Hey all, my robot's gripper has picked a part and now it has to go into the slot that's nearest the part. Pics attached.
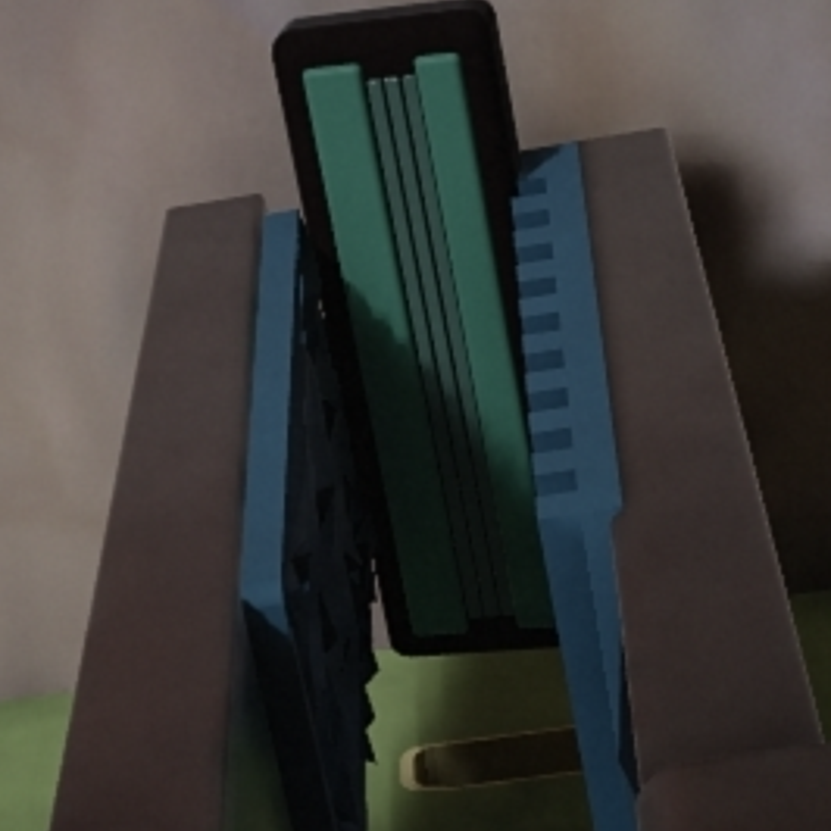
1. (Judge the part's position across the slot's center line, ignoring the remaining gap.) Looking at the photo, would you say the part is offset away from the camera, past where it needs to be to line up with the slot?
Yes
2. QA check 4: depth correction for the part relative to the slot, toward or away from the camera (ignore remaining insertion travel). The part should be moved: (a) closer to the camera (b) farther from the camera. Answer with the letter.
a
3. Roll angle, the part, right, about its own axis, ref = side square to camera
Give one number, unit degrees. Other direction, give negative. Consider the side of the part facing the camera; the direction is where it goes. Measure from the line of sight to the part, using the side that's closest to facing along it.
-13.8
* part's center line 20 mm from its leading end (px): [440, 339]
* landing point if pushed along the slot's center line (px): [512, 744]
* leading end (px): [496, 640]
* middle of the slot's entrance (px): [523, 755]
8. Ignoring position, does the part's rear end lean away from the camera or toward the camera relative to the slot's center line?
toward
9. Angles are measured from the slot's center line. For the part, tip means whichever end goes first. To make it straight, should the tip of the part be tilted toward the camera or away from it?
The tip should be tilted 4.1° toward the camera.
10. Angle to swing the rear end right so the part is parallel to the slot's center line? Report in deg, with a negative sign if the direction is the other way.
1.7
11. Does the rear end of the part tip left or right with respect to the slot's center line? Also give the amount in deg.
1.7 deg left
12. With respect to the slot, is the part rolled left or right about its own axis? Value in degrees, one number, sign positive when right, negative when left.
-10.9
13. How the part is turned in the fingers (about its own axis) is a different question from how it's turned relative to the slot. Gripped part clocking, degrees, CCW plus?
-9.7°
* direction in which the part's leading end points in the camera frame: [0.18, 0.90, 0.39]
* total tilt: 4.4 deg
